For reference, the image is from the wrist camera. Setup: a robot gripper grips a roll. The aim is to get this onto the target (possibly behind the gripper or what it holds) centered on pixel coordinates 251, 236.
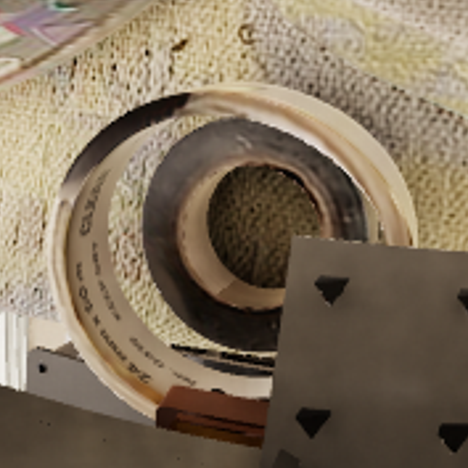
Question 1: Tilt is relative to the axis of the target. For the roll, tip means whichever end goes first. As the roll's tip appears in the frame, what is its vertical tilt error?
Tip tilted up

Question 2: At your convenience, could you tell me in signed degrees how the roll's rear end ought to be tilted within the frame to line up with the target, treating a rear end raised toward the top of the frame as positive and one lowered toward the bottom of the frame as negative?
+6°
